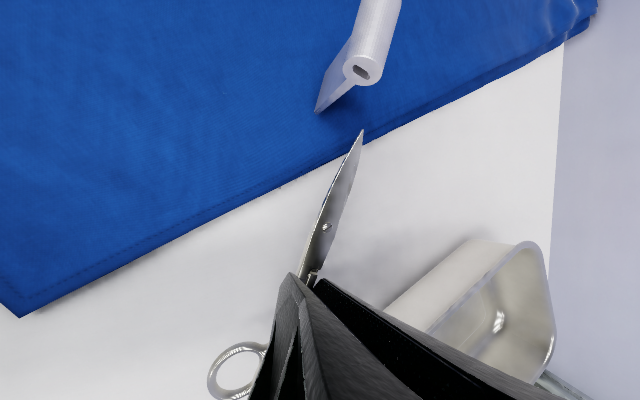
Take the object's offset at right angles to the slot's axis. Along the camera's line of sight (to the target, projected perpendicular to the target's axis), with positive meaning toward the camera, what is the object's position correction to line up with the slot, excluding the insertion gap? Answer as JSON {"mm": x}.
{"mm": 2}
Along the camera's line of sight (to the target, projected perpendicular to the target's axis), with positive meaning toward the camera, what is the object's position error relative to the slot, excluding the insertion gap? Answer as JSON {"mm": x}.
{"mm": -2}
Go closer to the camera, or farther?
Closer.
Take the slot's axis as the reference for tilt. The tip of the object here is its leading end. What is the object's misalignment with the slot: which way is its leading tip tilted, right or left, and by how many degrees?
Right, 5.3 degrees
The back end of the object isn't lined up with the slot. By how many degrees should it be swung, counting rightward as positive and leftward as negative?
+5.3°
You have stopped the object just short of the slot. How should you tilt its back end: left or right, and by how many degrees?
Right, 5.3°
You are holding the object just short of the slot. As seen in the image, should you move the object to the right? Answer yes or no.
No
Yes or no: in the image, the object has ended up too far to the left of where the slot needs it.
No
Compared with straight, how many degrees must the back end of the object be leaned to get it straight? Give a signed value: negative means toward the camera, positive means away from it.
-3.9°
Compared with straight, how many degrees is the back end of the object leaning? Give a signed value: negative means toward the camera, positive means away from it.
+3.9°
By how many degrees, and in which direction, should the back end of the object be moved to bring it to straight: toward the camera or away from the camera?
3.9°, toward the camera
